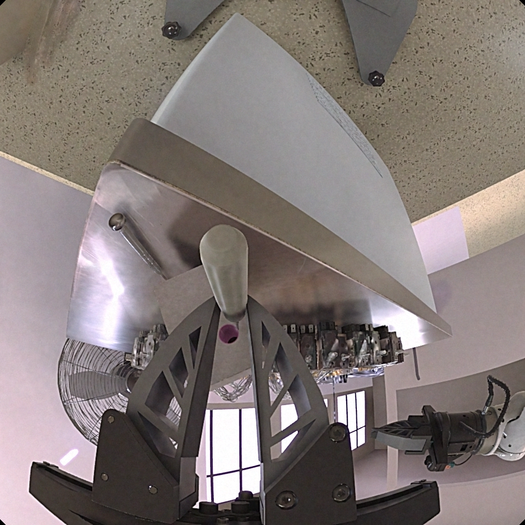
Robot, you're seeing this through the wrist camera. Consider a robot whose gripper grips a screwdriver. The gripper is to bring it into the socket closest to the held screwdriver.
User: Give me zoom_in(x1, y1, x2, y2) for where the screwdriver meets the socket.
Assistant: zoom_in(190, 280, 290, 380)
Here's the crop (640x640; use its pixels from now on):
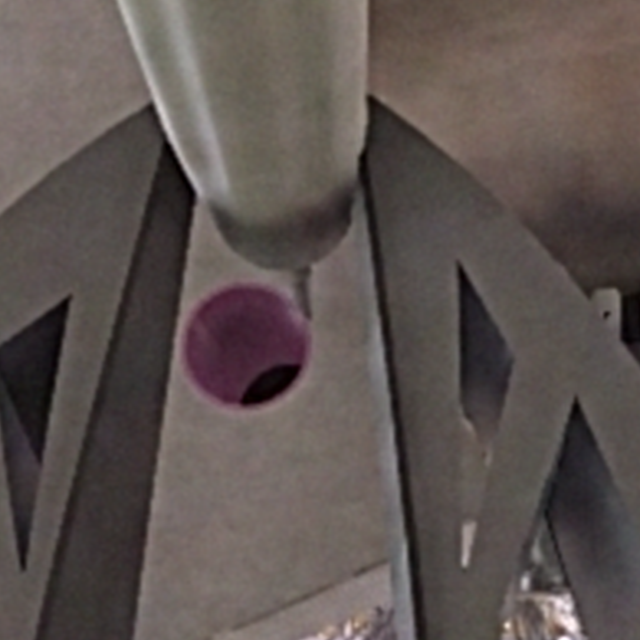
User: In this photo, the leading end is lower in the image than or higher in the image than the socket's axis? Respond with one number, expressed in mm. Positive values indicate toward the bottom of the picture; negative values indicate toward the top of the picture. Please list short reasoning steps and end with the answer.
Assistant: Leading end at [304, 315], socket at [245, 345]
Gap along the axis ≈ 1.5 mm
Pushed straight in, it lands at [306, 318]
Its miss has a component of 28.5 px toward the top of the picture
Scale that way ≈ 10.05 px/mm
Offset = 28.5 / 10.05 = 2.8 mm
Answer: -2.8
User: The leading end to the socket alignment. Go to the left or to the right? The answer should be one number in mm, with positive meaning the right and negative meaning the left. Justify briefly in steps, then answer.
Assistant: Leading end at [304, 315], socket at [245, 345]
Gap along the axis ≈ 1.5 mm
Pushed straight in, it lands at [306, 318]
Its miss has a component of 59.6 px to the right
Scale that way ≈ 10.31 px/mm
Offset = 59.6 / 10.31 = 5.8 mm
Answer: -5.8
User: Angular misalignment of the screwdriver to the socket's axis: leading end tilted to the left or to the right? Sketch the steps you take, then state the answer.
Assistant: Leading end at [304, 315]
50 mm back along its center line: [272, 141]
If it were straight, that would be at [234, 150]
The difference has a component of 38.1 px to the right
At about 14.85 px/mm, that's 38.1 / 14.85 = 2.6 mm
Its tail end leans asin(2.6 / 50) = 3° that way, so its leading end points to the left
Answer: left
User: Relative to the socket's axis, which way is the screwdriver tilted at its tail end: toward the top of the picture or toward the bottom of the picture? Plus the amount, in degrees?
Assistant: up, 1°
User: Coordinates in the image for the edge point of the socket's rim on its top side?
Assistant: [247, 286]
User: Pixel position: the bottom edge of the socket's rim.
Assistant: [243, 405]
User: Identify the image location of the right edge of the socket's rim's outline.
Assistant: [306, 347]
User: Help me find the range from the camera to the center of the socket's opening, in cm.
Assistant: 15.8 cm
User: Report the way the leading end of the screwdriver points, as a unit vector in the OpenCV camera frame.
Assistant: [-0.05, 0.48, 0.88]
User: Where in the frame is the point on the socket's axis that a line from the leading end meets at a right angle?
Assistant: [243, 342]
